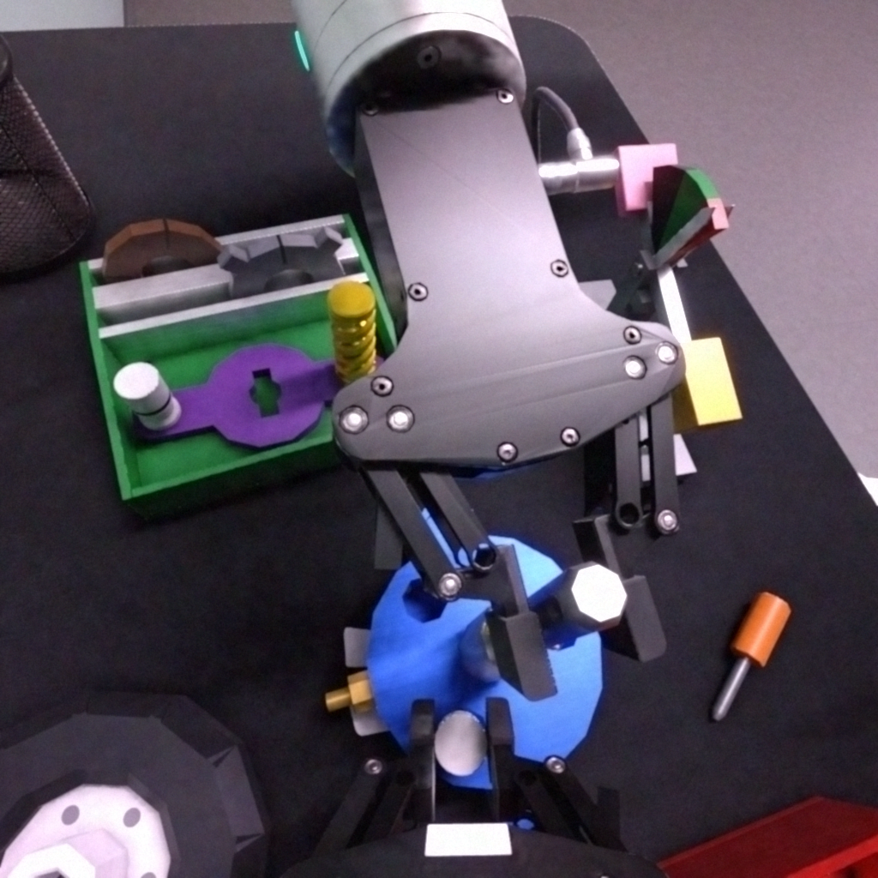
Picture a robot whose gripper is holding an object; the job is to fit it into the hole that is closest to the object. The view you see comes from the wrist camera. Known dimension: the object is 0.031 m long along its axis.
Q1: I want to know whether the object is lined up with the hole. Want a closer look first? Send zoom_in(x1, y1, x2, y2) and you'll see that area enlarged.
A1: zoom_in(410, 690, 510, 790)
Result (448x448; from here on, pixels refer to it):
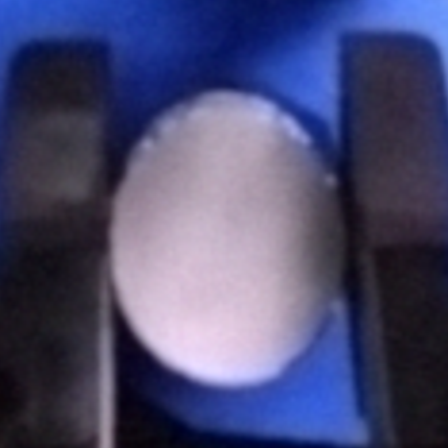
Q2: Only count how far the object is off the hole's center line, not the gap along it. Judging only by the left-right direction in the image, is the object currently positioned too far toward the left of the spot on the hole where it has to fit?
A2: Yes
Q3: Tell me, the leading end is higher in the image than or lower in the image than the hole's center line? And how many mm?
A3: lower, 0.3 mm
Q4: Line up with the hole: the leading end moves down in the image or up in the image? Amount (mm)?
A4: up, 0.3 mm
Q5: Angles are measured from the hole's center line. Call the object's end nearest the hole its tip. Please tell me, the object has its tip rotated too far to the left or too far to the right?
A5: Too far to the right.
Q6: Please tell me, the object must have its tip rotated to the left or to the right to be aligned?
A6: To the left.
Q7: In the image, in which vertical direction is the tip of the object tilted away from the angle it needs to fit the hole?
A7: Up
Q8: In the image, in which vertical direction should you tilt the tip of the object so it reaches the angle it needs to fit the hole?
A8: Down
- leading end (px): x=224, y=209
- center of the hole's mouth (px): x=242, y=203
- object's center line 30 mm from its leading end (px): x=227, y=241
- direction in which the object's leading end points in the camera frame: [0.03, 0.42, 0.91]
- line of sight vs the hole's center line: 9 degrees
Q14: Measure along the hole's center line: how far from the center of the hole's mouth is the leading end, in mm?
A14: Hard to tell when looking along the axis: roughly 0 to 20 mm. A look from the side would settle it.
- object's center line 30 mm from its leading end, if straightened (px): x=279, y=229
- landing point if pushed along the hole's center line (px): x=219, y=207
